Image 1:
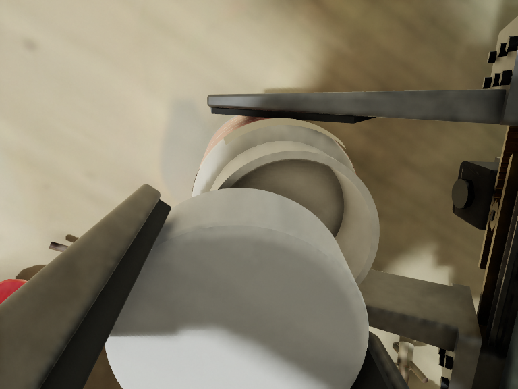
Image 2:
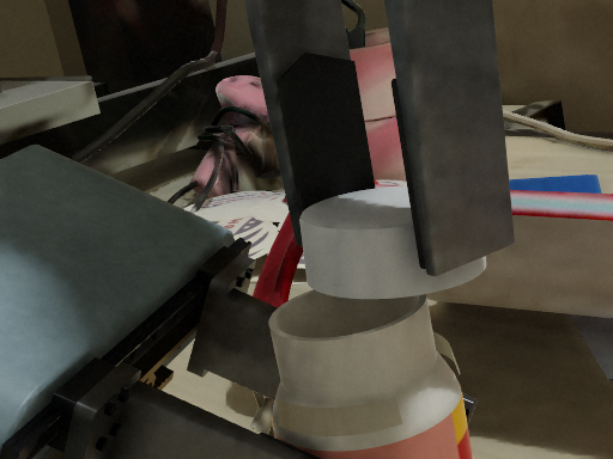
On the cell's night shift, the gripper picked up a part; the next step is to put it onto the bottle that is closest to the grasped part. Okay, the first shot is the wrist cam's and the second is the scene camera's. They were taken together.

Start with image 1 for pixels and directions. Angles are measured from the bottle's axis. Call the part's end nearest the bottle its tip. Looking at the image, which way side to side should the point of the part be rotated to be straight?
Left
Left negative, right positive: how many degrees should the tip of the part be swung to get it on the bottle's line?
-5°
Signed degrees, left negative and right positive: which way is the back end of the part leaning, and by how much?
-5°
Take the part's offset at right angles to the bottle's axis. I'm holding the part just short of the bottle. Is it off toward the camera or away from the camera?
It's off away from the camera.
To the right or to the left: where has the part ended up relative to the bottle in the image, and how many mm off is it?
To the left, 16 mm
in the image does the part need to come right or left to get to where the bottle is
right
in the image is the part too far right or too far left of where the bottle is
too far left
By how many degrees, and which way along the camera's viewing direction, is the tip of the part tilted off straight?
3° toward the camera
